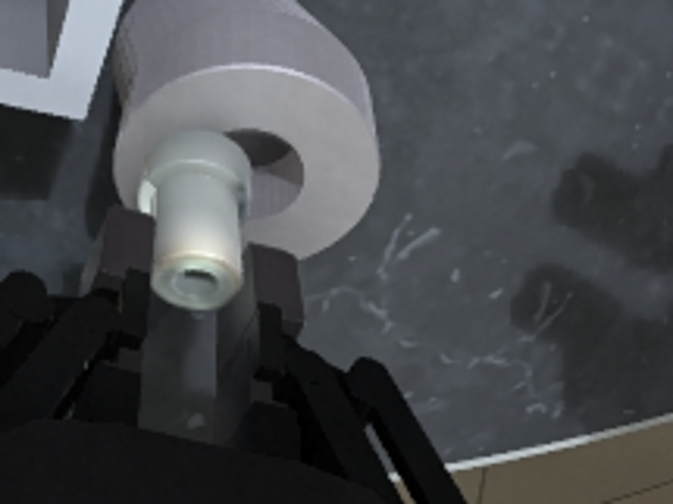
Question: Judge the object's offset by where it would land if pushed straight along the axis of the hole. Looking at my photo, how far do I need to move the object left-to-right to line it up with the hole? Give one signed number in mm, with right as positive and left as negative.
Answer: +9.0 mm
